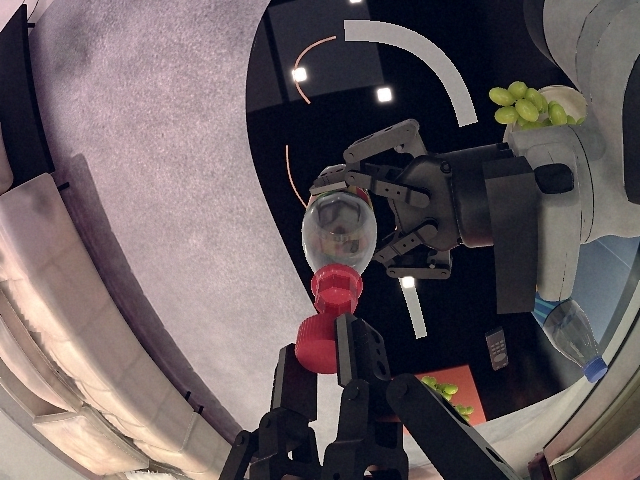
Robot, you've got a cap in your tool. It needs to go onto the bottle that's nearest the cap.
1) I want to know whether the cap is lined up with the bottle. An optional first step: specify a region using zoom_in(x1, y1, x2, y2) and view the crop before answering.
zoom_in(270, 270, 400, 400)
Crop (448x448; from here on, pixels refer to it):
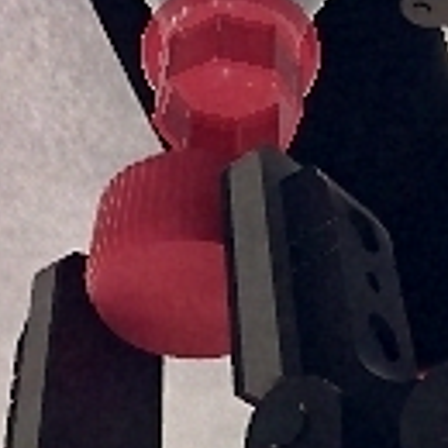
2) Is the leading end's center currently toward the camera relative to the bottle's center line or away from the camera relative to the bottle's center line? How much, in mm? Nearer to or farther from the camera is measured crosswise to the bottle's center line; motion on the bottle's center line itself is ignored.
3.5 mm away
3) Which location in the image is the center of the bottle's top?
[227, 117]
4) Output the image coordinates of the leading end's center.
[197, 222]
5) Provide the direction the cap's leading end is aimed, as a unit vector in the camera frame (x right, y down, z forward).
[0.07, -0.47, 0.88]
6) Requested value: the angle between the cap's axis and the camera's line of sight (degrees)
47
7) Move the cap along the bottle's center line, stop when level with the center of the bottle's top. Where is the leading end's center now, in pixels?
[204, 132]
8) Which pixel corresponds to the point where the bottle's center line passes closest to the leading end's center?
[223, 207]
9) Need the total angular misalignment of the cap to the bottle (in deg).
0
